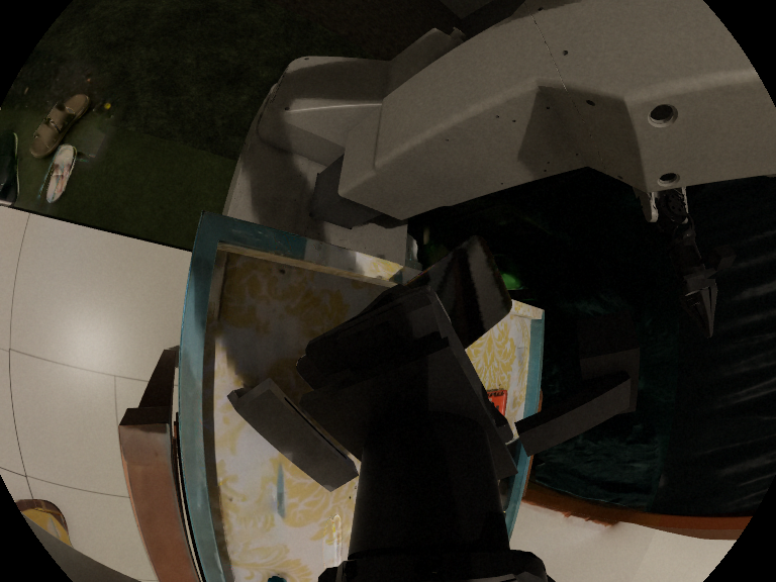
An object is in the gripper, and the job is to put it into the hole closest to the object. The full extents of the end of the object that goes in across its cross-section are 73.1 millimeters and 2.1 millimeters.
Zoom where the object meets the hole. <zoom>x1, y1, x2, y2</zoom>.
<zoom>190, 192, 580, 582</zoom>
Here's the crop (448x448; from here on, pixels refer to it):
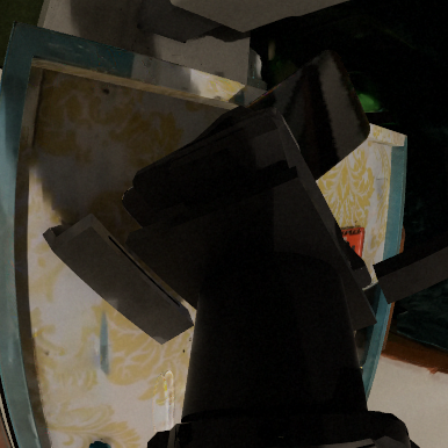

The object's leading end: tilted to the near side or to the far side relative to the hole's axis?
far side

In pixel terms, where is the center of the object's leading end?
[152, 238]

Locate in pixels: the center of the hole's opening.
[146, 275]

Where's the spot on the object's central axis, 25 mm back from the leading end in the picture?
[184, 217]

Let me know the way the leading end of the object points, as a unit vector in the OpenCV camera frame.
[-0.81, 0.57, -0.10]

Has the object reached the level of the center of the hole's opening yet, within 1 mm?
no

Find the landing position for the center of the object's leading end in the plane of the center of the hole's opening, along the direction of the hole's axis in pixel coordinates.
[131, 252]
